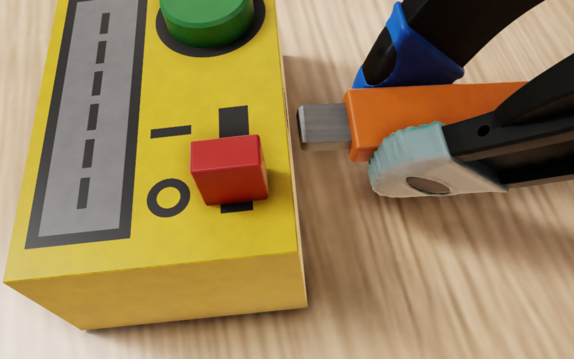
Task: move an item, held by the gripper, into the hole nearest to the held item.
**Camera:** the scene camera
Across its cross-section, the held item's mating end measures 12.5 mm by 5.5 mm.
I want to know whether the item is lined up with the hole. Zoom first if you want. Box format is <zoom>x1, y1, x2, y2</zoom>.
<zoom>230, 0, 480, 250</zoom>
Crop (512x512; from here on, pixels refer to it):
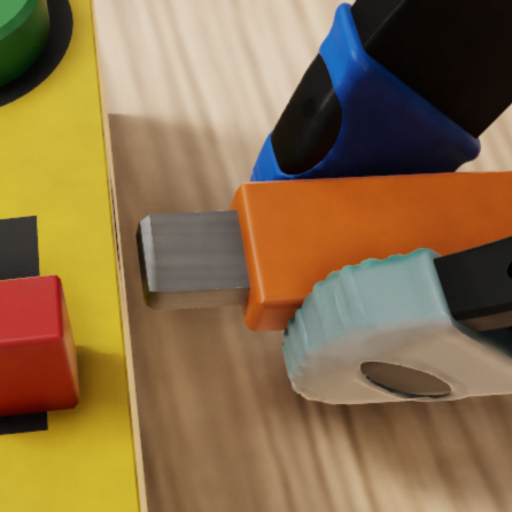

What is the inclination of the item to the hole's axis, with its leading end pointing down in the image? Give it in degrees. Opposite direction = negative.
-3

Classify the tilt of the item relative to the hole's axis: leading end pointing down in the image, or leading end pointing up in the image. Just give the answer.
up

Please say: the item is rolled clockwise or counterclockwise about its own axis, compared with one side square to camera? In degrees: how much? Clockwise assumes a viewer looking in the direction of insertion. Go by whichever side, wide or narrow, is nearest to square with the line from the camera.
clockwise, 27°

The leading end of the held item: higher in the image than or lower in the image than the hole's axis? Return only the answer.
lower

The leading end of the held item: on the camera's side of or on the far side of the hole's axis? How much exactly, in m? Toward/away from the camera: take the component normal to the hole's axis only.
Unclear from this view: somewhere between 0.0160 m to the camera's side and 0.0120 m to the far side. I'd look again from closer, or from another side.

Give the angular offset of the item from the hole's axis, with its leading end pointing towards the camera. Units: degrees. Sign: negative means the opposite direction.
+8

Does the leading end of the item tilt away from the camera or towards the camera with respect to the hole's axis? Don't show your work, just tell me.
towards

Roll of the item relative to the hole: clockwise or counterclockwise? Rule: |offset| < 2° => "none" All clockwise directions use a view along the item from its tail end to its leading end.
counterclockwise

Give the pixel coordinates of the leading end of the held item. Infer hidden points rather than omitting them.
(141, 262)

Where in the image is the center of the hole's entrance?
(115, 222)

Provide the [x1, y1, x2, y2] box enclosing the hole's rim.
[109, 167, 121, 278]

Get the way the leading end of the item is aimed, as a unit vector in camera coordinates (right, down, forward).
[-0.99, 0.07, -0.12]

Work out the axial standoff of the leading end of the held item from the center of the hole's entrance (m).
0.0032 m

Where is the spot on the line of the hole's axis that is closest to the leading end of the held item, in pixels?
(136, 220)

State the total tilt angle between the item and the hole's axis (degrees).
9°
